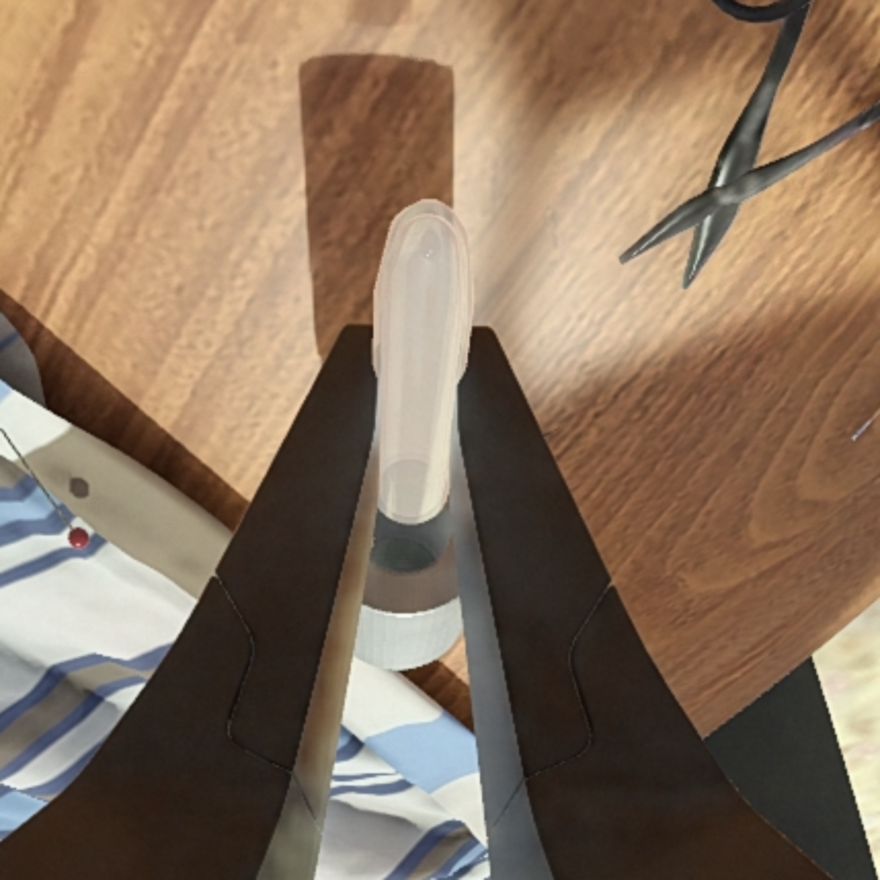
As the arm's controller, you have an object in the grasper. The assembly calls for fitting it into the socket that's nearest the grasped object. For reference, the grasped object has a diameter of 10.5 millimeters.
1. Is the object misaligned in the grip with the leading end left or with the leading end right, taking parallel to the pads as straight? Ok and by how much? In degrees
1° left

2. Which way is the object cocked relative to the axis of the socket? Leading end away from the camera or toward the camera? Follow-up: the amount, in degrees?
1° away

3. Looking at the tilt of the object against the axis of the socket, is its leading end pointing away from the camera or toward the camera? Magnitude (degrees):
1° away

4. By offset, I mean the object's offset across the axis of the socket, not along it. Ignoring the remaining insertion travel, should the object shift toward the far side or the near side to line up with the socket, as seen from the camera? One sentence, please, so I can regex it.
It should shift toward the near side.
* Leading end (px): (410, 487)
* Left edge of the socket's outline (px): (355, 523)
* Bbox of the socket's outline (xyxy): [355, 483, 451, 573]
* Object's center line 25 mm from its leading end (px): (415, 419)
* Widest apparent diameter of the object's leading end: 77 px
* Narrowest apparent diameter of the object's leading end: 72 px
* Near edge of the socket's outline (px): (399, 573)
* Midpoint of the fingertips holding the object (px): (410, 349)
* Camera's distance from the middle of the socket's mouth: 15.2 cm
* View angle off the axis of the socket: 17°
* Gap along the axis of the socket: 7.6 mm
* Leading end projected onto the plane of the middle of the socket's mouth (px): (408, 504)
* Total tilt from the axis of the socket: 1°
